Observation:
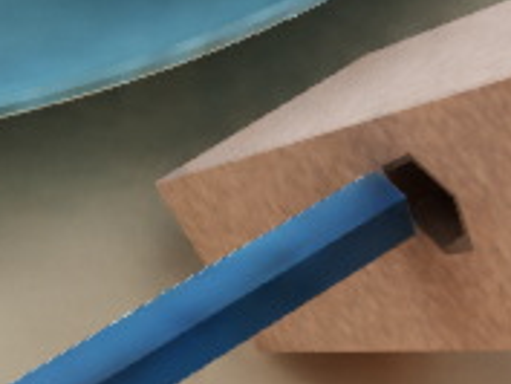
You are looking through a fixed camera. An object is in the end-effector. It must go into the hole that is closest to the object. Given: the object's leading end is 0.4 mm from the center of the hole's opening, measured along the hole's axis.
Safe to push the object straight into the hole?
No. Tilt the object's back end 4° farther from the camera, pivoting on its leading end. Move the object 2.0 mm down in the image and 5.1 mm closer to the camera. Then push it straight in.
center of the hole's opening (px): [428, 205]
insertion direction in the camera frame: [0.72, -0.55, 0.43]
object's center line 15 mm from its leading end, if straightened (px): [247, 295]
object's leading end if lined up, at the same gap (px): [424, 207]
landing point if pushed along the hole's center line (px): [393, 199]
